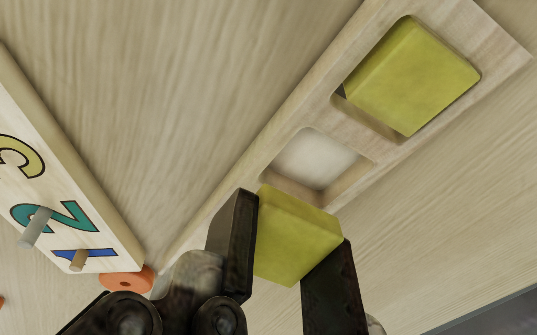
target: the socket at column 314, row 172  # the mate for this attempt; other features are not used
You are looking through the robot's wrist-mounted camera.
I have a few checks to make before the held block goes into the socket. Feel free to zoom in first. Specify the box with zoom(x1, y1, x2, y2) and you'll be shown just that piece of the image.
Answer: zoom(150, 10, 470, 330)
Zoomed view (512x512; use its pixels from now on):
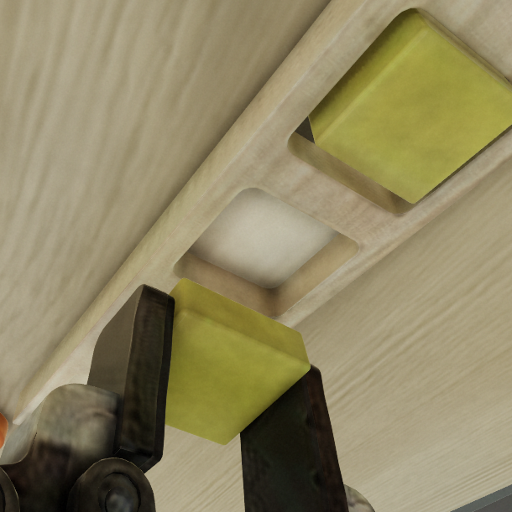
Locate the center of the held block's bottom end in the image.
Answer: (204, 349)
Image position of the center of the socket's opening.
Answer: (263, 260)
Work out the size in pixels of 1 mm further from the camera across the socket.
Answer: 2.5
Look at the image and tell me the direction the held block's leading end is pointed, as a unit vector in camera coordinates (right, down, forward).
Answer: [-0.03, -0.59, 0.81]
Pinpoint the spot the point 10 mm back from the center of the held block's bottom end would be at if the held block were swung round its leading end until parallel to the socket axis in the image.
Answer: (204, 388)
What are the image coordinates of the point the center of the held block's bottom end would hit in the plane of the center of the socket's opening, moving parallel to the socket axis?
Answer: (204, 242)
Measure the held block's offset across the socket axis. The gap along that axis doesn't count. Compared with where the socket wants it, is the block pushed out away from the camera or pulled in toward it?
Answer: Pulled in
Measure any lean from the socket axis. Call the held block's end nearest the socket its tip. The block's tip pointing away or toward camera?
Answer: away
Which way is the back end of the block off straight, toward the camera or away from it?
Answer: Toward the camera, by 8°.
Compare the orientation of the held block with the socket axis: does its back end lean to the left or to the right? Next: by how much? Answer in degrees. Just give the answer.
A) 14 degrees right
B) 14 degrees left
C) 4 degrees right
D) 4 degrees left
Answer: C
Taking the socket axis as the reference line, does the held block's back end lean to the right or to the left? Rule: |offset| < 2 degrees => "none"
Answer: right
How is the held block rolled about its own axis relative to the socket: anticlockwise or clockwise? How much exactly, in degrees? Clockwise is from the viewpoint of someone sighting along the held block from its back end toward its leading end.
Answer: 0 degrees
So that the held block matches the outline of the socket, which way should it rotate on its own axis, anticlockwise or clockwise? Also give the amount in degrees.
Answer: 0 degrees
